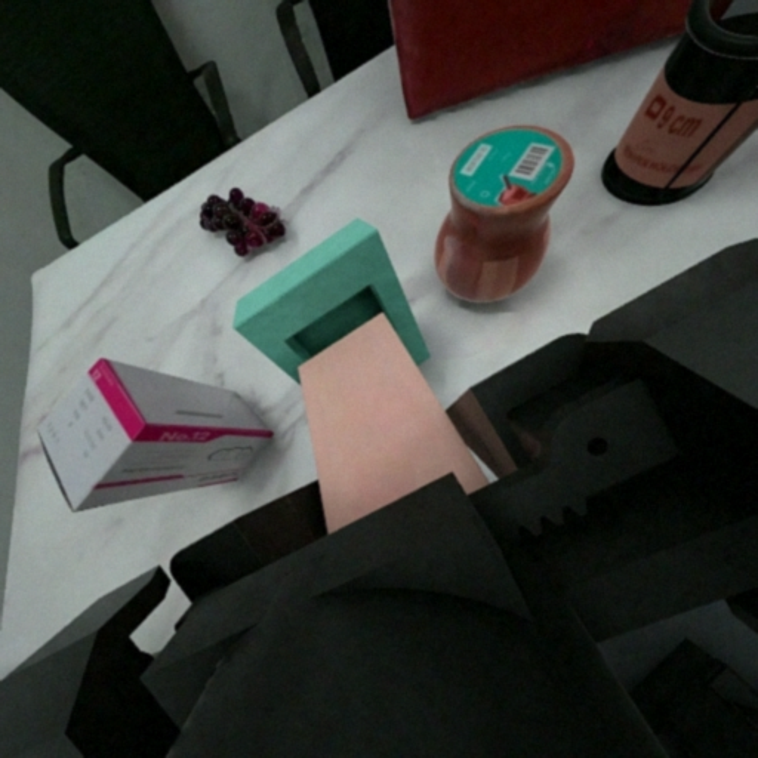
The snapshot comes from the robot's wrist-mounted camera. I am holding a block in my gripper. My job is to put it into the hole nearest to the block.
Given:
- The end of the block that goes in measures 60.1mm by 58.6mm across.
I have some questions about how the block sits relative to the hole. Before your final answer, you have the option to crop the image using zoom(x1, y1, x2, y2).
zoom(190, 240, 480, 530)
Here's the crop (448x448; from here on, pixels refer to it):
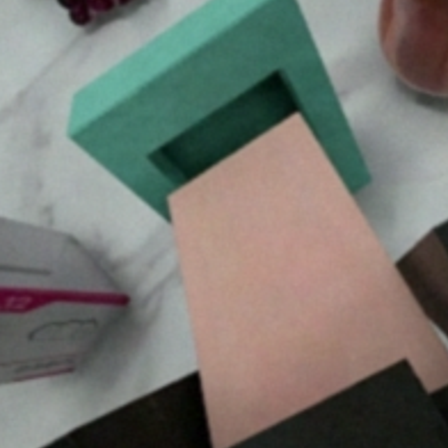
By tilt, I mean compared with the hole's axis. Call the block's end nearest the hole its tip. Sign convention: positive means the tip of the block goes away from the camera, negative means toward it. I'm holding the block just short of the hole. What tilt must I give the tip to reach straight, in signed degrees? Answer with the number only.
7
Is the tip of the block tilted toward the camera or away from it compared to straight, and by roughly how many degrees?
Toward the camera, 7°
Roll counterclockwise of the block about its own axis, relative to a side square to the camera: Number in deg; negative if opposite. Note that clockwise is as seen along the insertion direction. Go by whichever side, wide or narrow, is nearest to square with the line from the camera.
14
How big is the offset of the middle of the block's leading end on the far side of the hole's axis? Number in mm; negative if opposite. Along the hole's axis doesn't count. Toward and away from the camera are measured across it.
11.7
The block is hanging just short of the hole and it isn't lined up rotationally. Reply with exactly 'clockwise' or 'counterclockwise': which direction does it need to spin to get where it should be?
clockwise
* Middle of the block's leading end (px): [267, 193]
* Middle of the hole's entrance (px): [252, 165]
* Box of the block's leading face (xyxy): [166, 108, 348, 254]
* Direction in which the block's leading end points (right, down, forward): [-0.33, -0.72, 0.61]
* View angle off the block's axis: 48°
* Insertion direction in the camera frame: [-0.34, -0.63, 0.70]
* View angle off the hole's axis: 36°
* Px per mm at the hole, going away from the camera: 1.9
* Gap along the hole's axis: 7.3 mm
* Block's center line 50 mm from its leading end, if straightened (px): [311, 280]
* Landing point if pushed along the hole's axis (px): [262, 184]
